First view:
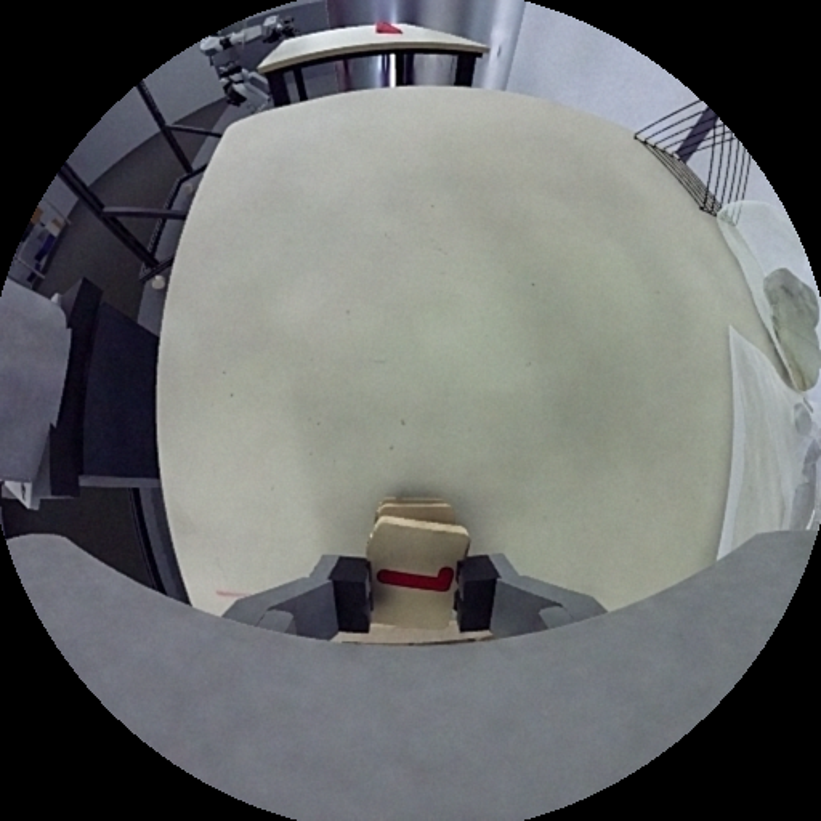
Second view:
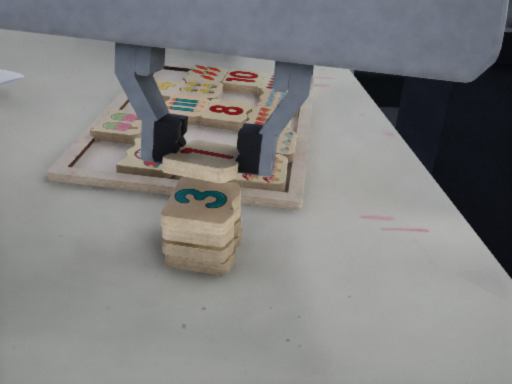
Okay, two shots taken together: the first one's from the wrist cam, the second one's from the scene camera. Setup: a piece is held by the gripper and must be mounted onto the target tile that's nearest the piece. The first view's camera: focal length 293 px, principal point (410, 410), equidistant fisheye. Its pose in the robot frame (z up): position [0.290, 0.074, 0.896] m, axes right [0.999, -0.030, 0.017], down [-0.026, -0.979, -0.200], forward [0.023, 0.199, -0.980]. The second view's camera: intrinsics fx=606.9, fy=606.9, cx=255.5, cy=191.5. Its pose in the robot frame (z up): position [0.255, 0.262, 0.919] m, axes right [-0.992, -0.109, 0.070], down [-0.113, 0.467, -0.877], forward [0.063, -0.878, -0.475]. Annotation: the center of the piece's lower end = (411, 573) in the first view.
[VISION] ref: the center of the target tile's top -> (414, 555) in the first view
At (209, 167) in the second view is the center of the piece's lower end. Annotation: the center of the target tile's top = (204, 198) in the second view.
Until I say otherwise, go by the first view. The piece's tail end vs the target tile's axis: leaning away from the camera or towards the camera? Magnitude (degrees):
away, 9.8 degrees

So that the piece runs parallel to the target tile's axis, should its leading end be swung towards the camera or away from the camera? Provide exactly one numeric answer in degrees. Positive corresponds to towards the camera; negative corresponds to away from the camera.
-9.8

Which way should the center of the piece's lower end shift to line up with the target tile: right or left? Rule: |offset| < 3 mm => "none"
none

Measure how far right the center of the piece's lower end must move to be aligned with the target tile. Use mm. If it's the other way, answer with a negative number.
2

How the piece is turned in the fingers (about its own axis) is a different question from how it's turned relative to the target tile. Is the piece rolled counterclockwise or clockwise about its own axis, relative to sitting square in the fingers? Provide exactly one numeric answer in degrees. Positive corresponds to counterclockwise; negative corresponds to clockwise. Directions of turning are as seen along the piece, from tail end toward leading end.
-9.2

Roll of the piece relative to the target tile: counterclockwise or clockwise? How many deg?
clockwise, 9.2 degrees

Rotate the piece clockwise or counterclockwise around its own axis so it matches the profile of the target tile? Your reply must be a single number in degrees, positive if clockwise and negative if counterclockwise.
-9.2

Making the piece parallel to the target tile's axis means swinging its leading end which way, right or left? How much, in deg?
left, 1.2 degrees

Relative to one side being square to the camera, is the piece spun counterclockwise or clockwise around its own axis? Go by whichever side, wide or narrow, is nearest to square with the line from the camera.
clockwise

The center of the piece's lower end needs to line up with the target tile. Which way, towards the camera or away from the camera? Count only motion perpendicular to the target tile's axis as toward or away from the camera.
towards

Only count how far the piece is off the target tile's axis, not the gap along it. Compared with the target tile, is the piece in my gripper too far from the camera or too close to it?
It's too far from the camera.
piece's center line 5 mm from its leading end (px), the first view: (411, 581)
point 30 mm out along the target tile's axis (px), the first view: (418, 588)
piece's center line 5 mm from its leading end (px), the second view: (210, 155)
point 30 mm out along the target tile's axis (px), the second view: (206, 131)
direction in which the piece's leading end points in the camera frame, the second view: [-0.10, 0.94, 0.32]
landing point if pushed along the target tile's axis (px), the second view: (208, 196)
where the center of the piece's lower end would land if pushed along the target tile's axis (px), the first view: (410, 559)
